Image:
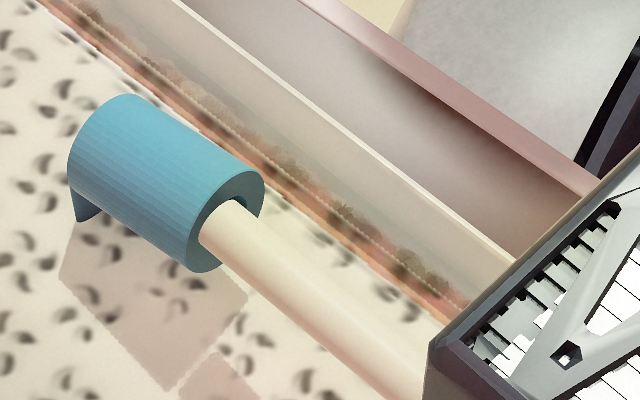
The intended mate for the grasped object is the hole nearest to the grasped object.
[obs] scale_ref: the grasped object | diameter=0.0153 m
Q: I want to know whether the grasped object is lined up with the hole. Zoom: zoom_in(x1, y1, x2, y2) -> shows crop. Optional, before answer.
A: zoom_in(140, 80, 410, 350)
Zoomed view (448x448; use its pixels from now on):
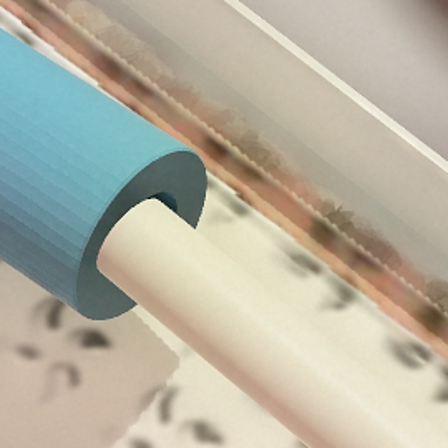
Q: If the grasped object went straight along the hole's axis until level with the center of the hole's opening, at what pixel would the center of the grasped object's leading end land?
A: [118, 228]
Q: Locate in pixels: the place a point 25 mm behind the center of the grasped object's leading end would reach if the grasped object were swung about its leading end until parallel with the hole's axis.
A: [244, 312]
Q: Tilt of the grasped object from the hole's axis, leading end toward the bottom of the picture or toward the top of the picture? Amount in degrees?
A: 6° up
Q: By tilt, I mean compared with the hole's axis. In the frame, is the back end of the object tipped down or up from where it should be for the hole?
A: down
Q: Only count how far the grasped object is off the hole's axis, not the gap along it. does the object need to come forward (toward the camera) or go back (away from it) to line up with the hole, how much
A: back, 9.1 mm
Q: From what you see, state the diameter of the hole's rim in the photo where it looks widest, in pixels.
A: 102
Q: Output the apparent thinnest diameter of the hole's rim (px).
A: 46
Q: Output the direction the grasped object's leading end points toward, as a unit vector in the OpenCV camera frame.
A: [-0.73, -0.58, 0.35]
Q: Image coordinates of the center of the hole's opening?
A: [143, 236]
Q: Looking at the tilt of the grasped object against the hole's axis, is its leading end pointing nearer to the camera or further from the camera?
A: nearer
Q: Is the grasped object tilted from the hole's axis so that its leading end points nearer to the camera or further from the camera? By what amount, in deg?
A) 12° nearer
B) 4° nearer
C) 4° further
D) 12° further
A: B
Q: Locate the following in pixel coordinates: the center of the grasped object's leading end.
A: [129, 236]
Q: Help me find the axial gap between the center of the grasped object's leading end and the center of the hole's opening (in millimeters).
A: 2.5
